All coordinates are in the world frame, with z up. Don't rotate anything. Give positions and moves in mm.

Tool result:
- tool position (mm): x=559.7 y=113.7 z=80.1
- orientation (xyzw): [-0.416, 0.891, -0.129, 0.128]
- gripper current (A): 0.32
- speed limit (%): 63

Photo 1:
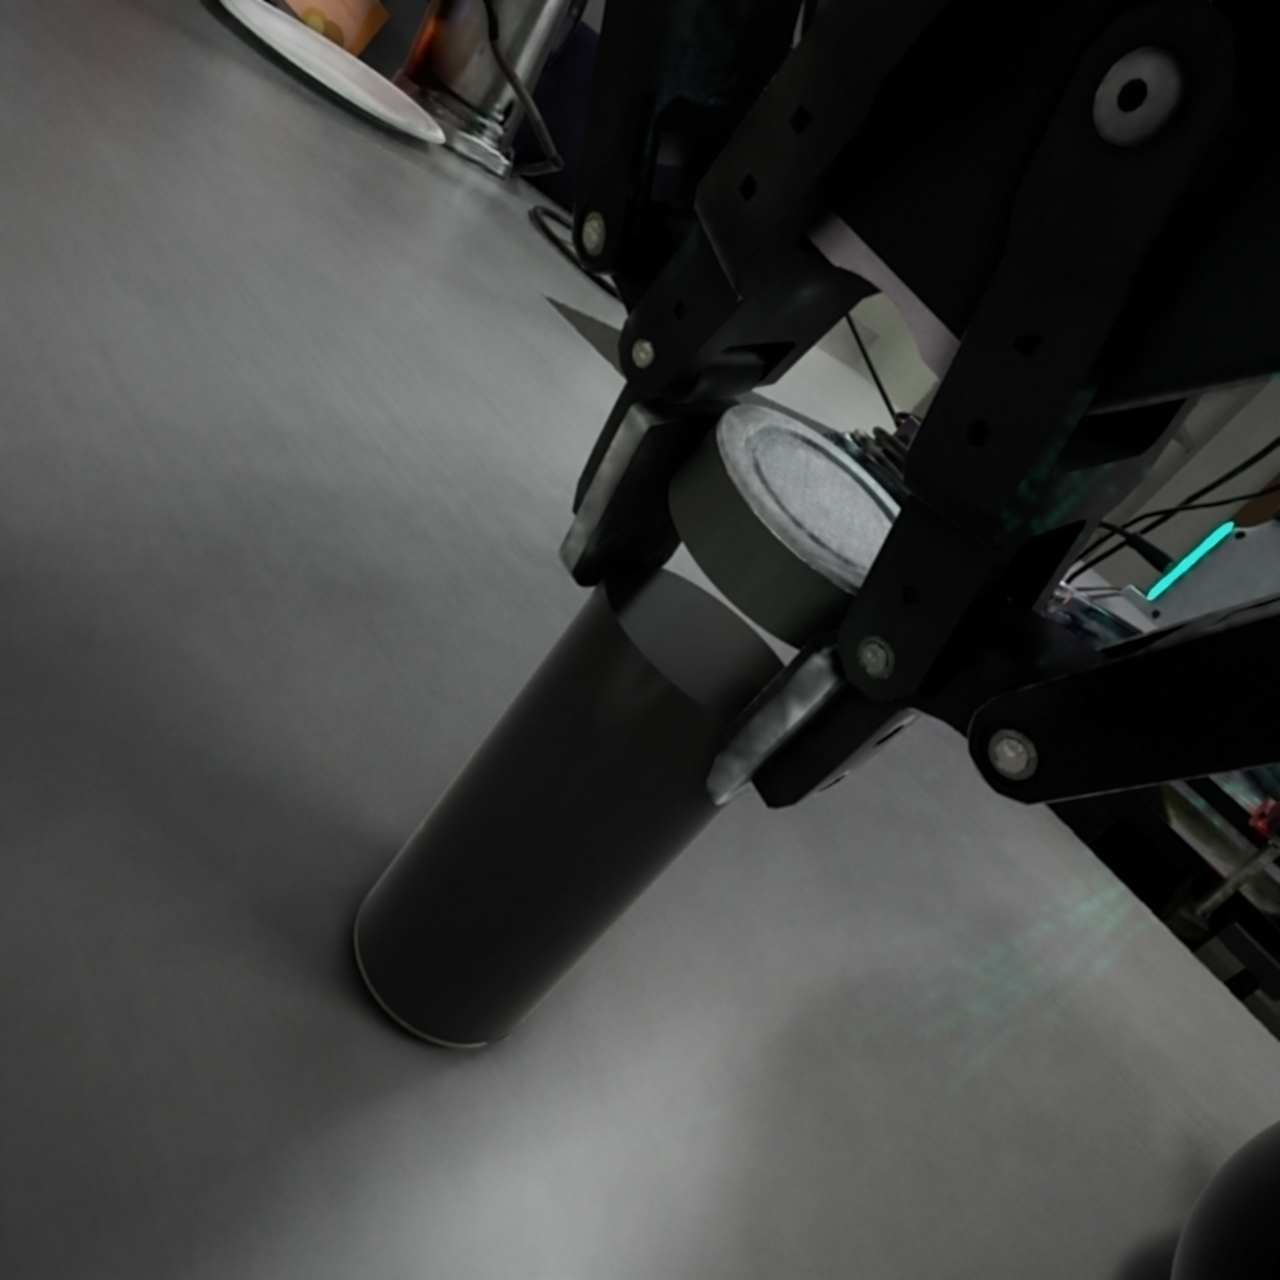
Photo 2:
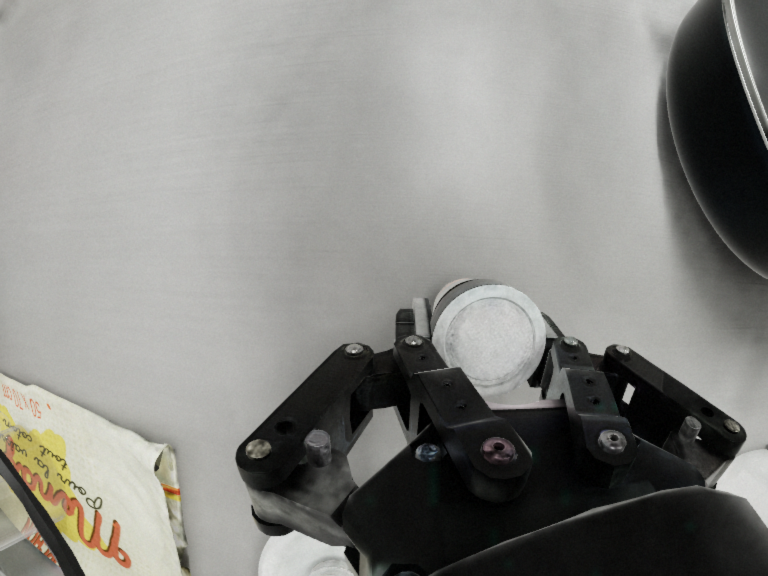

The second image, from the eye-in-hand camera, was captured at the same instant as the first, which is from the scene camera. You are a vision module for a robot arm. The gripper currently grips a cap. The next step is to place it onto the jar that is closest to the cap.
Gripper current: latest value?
0.32 A

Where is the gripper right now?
x=559.7 y=113.7 z=80.1
